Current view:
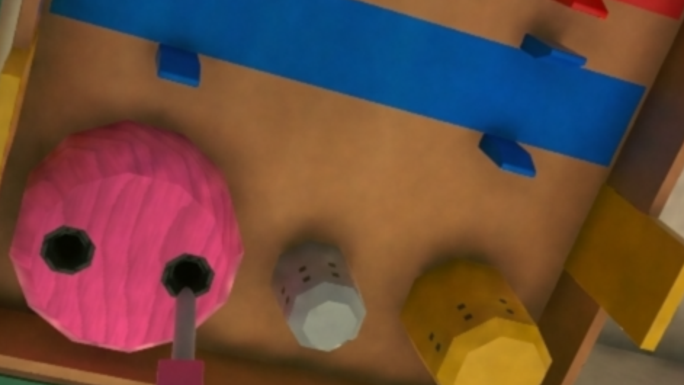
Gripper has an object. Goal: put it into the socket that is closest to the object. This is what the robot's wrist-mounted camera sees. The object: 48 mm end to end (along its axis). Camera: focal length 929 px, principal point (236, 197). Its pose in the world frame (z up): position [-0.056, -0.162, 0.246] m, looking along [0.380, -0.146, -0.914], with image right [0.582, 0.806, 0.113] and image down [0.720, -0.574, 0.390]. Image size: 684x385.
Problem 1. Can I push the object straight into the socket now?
Not yet. Tilt the object's tail end 6° to the right and 2° toward the viewer, pivoting on its leading end. Move the object 2.3 mm toward the viewer. Then slide it straight in.
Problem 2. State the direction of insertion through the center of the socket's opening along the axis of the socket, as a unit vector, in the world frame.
[0.00, 0.00, -1.00]
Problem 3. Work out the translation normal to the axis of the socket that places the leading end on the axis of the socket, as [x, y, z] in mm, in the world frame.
[-1.7, 1.6, 0.0]
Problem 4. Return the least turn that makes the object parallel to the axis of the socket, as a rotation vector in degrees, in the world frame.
[-6, 1, 0]
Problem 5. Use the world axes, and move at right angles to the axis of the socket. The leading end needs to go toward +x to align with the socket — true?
No
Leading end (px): (186, 289)
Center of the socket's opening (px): (187, 277)
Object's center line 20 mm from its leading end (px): (183, 349)
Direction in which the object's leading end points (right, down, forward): [-0.02, -0.44, 0.90]
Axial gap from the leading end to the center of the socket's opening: 0.9 mm
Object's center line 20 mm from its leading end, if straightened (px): (193, 344)
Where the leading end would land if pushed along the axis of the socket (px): (186, 287)
